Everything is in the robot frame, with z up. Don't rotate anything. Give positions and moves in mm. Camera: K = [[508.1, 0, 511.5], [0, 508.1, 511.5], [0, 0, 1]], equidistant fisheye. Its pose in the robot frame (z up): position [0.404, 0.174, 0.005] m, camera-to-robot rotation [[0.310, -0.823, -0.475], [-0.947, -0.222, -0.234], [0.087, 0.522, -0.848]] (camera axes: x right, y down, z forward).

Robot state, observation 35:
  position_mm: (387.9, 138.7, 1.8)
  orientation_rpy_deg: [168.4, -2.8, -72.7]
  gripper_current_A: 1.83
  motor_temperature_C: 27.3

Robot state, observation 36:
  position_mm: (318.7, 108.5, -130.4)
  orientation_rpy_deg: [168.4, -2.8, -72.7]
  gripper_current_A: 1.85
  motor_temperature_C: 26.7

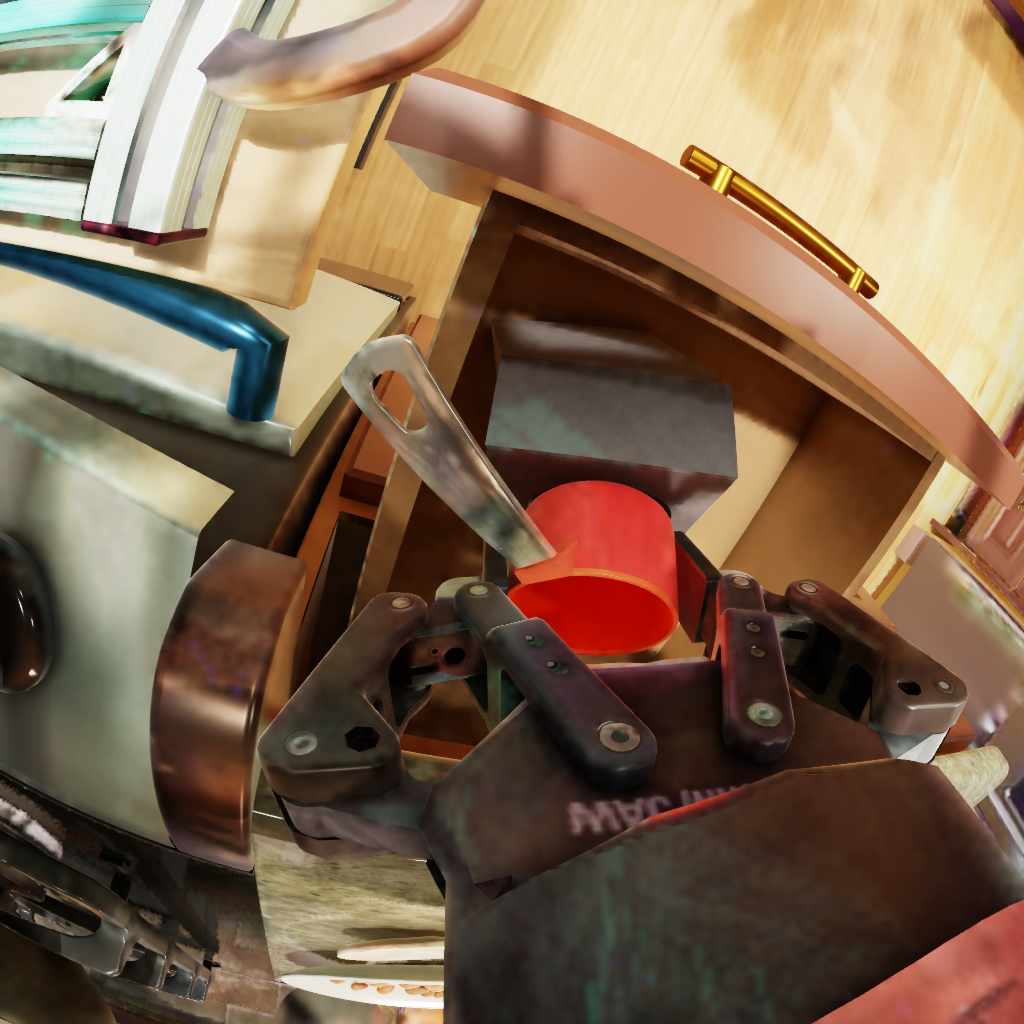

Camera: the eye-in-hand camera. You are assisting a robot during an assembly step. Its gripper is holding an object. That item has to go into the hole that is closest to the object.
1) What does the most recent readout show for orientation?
[168.4, -2.8, -72.7]
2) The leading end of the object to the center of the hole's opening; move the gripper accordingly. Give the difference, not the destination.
(-4.2, -7.3, -18.3)
